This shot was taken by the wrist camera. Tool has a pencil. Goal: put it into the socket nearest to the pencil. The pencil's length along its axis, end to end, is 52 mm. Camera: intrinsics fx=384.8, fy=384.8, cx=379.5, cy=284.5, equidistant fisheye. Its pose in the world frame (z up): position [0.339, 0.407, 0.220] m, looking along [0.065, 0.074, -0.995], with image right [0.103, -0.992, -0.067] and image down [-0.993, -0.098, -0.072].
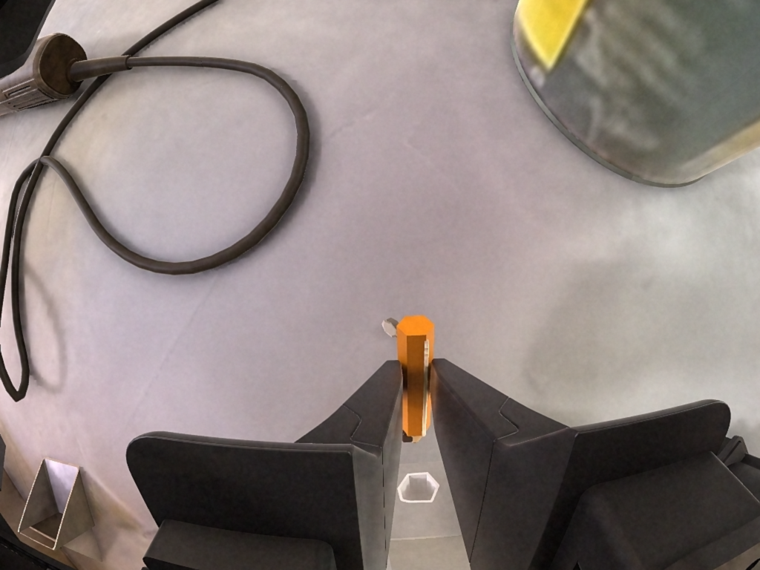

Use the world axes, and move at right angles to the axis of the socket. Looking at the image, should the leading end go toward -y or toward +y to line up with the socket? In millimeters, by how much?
0.9 mm -y

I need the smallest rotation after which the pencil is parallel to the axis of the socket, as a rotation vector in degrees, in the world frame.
[-3, 7, 3]

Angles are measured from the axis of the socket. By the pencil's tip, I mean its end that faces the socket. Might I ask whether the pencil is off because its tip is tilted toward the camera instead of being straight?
No

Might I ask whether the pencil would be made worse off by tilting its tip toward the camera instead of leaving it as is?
No
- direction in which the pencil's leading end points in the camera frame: [0.05, 0.86, 0.51]

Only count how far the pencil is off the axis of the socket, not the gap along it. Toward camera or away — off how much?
8.7 mm away from the camera.

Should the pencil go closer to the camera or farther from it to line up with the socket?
Closer

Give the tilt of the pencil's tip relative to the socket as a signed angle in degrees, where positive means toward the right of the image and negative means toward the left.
-3°
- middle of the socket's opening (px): [418, 488]
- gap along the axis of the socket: 15.5 mm
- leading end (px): [414, 443]

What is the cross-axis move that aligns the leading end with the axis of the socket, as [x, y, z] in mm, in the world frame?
[-3.9, -0.9, 7.7]

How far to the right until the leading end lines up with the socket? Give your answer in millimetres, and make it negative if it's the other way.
+0.1
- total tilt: 8°
